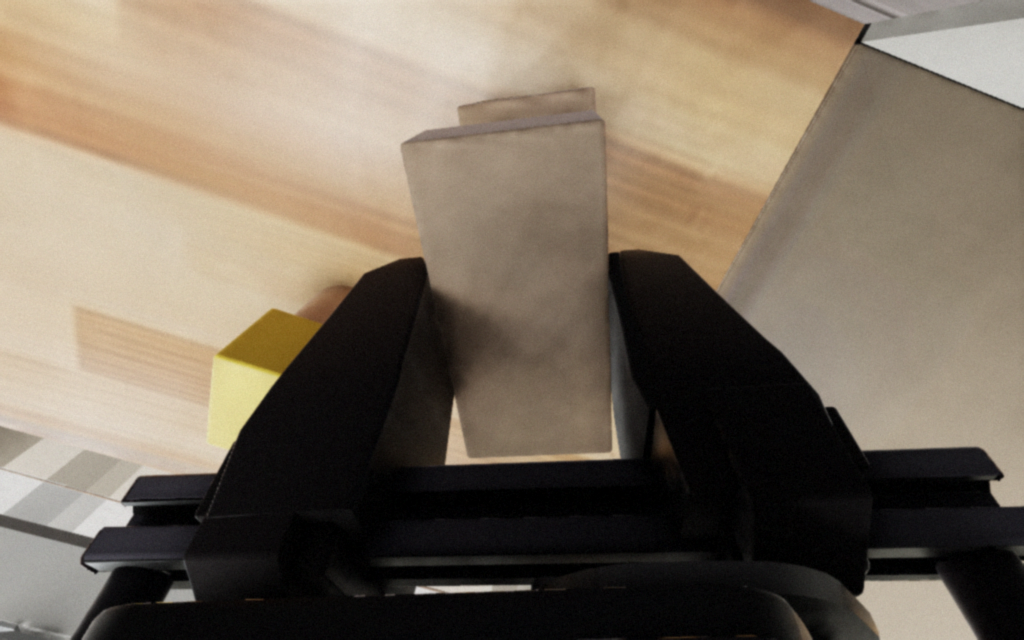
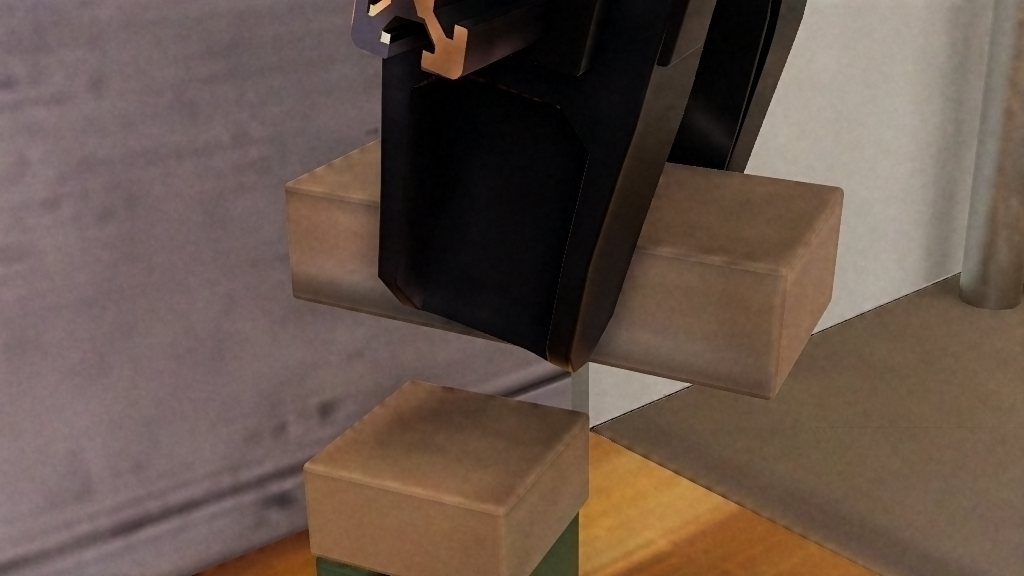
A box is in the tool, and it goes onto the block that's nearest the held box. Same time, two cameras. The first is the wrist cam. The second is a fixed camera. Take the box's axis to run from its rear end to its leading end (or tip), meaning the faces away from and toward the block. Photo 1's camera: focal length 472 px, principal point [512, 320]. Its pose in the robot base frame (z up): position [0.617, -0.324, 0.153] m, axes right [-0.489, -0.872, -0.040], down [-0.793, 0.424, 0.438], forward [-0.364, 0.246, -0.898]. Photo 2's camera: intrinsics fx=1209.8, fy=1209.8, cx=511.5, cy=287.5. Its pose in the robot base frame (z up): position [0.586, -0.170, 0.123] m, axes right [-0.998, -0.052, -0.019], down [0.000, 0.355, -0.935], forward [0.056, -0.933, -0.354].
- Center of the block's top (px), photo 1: [532, 170]
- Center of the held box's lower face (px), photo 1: [526, 285]
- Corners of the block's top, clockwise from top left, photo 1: [454, 105], [597, 85], [603, 229], [477, 243]
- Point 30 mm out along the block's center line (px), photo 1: [532, 198]
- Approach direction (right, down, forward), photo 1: [0.04, -0.44, 0.90]
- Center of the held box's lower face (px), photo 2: [561, 301]
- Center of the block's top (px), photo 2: [451, 436]
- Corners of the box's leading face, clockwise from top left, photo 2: [290, 300], [408, 226], [832, 302], [772, 404]
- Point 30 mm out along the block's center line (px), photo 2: [442, 227]
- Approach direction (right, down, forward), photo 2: [0.02, 0.93, 0.35]
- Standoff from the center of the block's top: 24 mm
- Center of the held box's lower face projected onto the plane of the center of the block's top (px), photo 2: [562, 472]
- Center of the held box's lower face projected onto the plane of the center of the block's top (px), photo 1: [527, 248]
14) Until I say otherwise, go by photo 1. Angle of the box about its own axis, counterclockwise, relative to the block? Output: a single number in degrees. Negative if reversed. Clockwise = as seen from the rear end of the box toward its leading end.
-1
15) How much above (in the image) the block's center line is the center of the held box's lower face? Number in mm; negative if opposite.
-18
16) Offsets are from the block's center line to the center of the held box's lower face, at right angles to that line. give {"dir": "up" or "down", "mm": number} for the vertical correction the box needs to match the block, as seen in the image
{"dir": "up", "mm": 18}
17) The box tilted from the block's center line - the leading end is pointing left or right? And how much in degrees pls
1 degree right
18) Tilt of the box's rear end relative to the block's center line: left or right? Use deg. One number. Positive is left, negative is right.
1
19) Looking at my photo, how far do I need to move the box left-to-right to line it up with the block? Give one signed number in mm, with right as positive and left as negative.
+1 mm
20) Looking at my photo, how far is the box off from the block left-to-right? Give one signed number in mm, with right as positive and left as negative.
-1 mm
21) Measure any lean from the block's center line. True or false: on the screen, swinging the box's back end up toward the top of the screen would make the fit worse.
False
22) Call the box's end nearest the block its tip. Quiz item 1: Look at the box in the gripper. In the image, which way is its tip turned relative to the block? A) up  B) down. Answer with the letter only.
A
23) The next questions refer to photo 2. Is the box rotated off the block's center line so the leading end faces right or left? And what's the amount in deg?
1 degree left
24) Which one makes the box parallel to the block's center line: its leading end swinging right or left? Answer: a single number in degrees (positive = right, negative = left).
1
